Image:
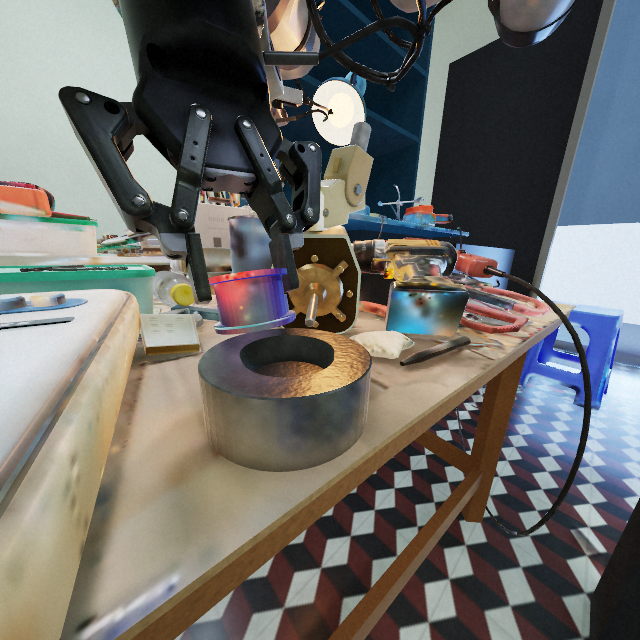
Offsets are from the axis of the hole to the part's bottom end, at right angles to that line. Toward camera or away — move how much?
30 mm toward the camera.
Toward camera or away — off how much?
30 mm away from the camera.
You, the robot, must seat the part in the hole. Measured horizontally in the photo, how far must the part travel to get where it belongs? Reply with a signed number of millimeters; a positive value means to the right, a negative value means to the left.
+19 mm
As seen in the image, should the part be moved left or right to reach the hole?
Right
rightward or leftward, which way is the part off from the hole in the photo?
leftward
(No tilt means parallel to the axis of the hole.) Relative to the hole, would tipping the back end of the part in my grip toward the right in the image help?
Yes
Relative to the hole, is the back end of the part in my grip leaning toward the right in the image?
No
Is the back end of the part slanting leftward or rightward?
It slants leftward.
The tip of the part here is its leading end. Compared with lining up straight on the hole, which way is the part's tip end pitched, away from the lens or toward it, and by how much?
Toward the lens, 8°
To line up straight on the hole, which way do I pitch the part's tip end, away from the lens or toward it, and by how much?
Away from the lens, 8°
